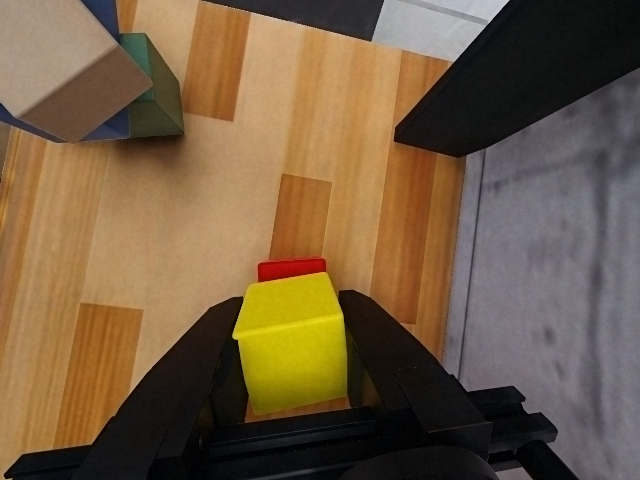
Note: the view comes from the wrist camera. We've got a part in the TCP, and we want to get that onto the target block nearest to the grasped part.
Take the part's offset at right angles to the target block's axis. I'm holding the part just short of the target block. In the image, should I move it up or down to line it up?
up

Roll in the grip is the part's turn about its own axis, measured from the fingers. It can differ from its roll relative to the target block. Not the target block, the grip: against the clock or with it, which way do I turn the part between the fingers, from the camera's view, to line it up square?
with

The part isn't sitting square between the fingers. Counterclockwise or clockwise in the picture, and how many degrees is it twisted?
Counterclockwise, 6°

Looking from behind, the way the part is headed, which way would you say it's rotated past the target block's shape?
Counterclockwise.

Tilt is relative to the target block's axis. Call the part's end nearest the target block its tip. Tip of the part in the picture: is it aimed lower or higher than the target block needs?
higher

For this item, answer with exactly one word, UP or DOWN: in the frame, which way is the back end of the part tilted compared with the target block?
DOWN

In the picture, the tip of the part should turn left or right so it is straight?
right
